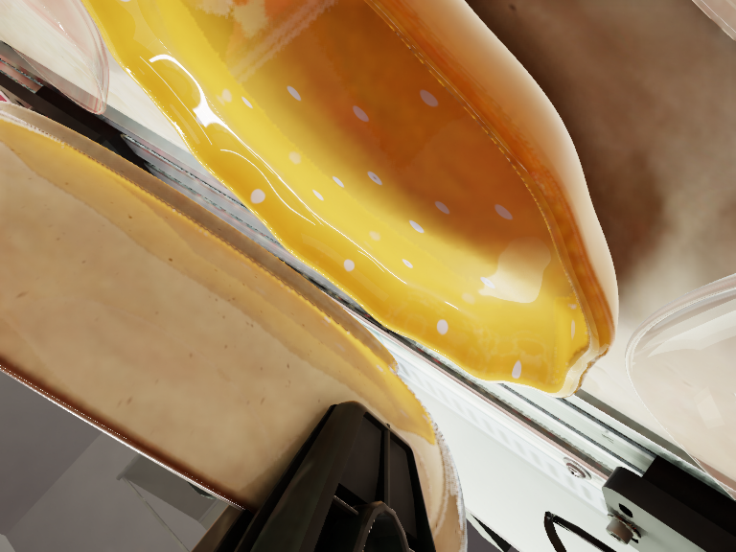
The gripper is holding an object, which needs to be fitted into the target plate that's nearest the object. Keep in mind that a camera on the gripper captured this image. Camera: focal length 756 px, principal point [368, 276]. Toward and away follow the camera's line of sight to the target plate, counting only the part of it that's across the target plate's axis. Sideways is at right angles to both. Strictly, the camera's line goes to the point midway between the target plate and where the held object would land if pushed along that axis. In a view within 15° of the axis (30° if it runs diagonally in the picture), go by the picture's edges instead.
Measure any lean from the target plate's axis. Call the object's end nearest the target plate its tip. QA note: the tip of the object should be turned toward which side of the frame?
Right
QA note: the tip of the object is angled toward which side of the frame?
Left
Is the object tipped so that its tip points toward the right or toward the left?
Its tip points toward the left.
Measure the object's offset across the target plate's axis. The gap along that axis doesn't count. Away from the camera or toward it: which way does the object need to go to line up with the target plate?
away
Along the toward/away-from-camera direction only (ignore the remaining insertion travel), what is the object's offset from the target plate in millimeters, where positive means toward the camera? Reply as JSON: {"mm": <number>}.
{"mm": 29.6}
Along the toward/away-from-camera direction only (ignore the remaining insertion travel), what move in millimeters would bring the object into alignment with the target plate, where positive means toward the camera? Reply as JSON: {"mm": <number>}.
{"mm": -29.6}
